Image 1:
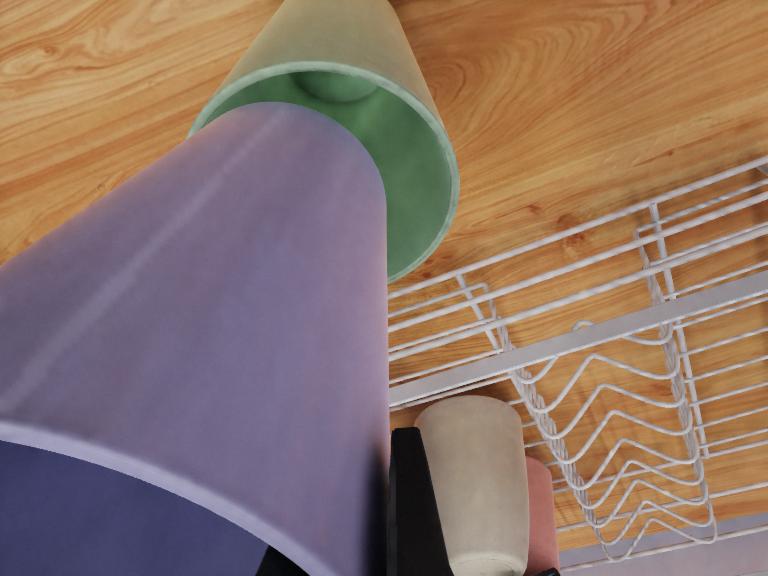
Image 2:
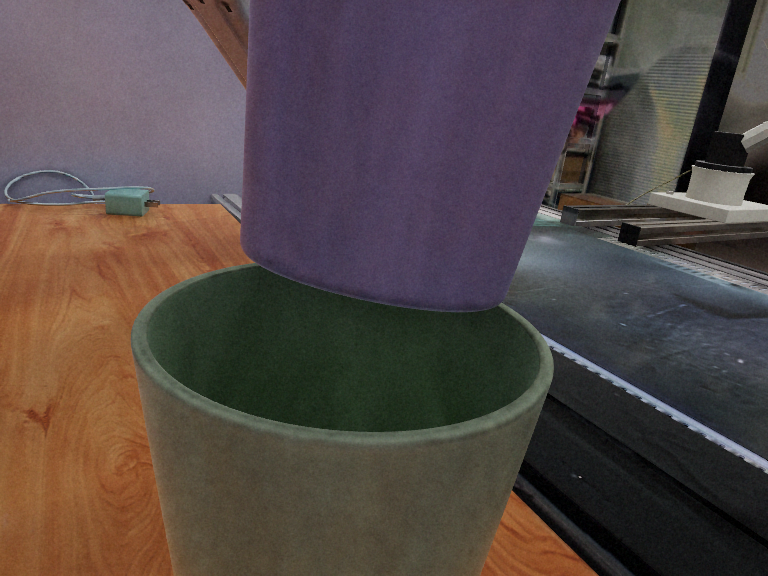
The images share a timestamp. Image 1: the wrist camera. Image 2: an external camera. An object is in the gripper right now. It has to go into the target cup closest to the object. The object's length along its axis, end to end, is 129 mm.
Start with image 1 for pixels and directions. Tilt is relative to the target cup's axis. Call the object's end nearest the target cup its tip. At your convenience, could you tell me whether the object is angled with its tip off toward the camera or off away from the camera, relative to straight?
Away
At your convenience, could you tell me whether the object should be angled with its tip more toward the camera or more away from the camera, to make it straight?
Toward
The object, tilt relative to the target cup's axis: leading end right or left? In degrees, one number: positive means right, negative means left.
8
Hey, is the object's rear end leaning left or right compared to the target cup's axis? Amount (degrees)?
8° left
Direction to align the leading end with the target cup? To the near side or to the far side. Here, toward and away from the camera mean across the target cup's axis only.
far side
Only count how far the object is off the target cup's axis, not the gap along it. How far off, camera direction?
2.9 mm too close to the camera.
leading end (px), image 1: (287, 198)
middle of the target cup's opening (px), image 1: (321, 196)
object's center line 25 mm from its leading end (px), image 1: (266, 240)
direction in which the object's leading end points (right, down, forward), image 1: [0.10, -0.58, 0.81]
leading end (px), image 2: (372, 273)
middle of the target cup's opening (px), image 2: (349, 320)
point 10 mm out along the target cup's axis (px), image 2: (353, 277)
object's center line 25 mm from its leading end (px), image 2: (395, 165)
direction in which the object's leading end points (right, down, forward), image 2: [-0.21, 0.96, 0.21]
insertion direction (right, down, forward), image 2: [-0.10, 0.94, 0.34]
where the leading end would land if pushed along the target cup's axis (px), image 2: (369, 305)
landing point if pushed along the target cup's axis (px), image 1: (289, 183)
